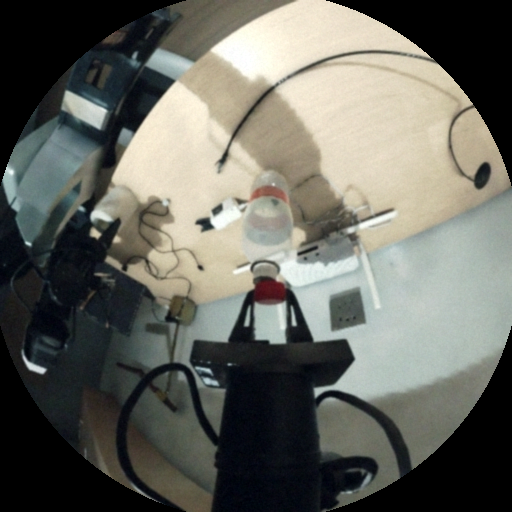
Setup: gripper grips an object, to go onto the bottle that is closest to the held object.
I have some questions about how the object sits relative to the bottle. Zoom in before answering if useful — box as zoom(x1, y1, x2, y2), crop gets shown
zoom(230, 250, 330, 350)
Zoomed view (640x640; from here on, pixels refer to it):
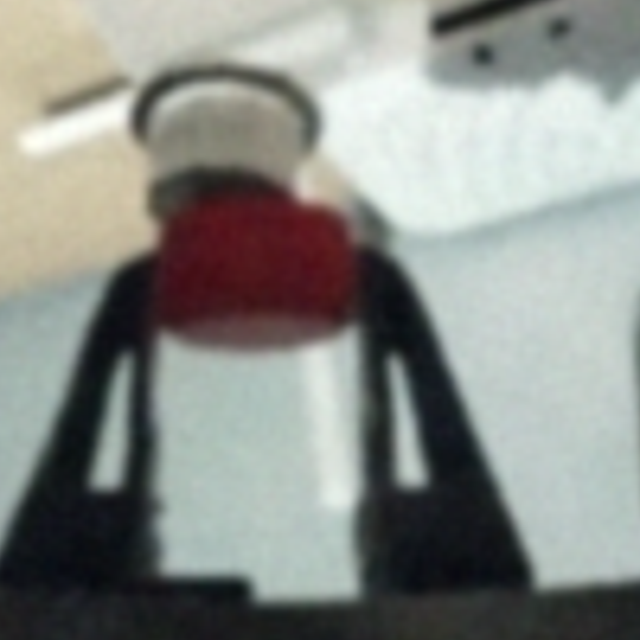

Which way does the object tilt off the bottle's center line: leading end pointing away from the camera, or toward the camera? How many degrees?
Toward, 11.4 degrees

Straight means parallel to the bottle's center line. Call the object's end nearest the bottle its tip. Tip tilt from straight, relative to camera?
11.4° toward the camera.

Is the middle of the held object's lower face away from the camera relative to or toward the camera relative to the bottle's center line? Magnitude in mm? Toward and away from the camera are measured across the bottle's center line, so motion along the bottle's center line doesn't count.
Toward, 2 mm
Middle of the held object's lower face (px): (254, 230)
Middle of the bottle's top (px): (221, 207)
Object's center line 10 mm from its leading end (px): (256, 291)
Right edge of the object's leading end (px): (352, 228)
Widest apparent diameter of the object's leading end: 196 px
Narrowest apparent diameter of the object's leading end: 60 px
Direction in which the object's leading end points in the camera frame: [0.00, -0.89, 0.46]
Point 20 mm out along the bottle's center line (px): (214, 319)
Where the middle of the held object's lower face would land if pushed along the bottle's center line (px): (256, 202)
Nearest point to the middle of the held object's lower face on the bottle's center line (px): (219, 235)
